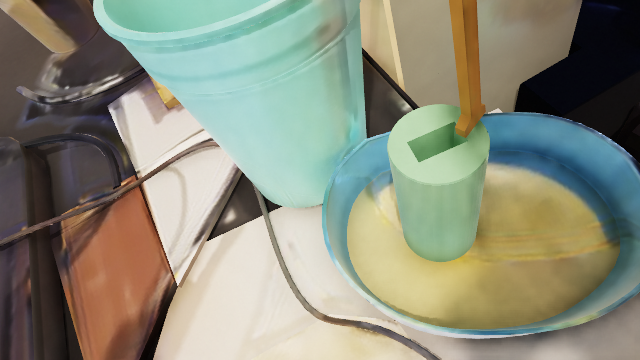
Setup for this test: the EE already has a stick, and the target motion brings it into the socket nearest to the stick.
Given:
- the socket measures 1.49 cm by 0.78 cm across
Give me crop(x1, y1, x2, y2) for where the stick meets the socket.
crop(360, 0, 570, 210)
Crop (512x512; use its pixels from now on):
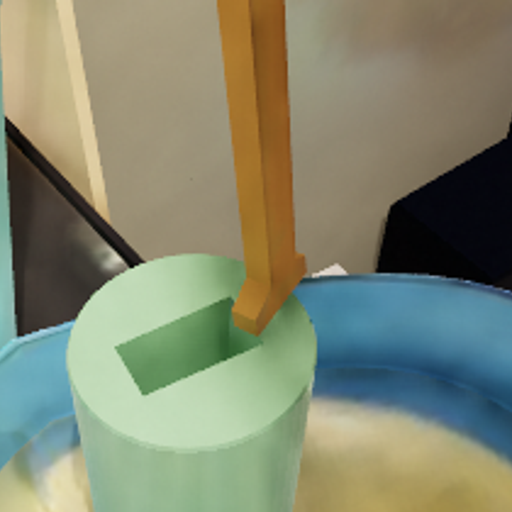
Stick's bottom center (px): [270, 299]
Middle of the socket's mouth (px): [187, 345]
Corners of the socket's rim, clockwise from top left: [112, 347], [230, 295], [265, 343], [143, 396]
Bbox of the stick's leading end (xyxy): [233, 263, 307, 337]
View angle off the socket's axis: 36°
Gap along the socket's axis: 2.6 mm
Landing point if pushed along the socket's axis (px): [269, 314]
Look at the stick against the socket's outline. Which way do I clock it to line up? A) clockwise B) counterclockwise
A
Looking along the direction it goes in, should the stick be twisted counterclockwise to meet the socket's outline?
No.
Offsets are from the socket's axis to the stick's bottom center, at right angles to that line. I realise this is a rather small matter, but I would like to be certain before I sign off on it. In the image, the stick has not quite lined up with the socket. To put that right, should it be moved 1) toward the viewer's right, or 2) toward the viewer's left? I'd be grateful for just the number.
2
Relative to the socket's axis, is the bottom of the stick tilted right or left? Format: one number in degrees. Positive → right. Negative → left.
6
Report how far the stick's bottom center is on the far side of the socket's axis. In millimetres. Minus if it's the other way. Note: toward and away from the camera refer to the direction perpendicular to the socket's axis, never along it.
4.5
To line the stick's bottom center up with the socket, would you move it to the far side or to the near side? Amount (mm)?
4.5 mm to the near side
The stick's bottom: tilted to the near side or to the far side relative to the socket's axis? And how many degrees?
1° to the far side
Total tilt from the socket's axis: 6°
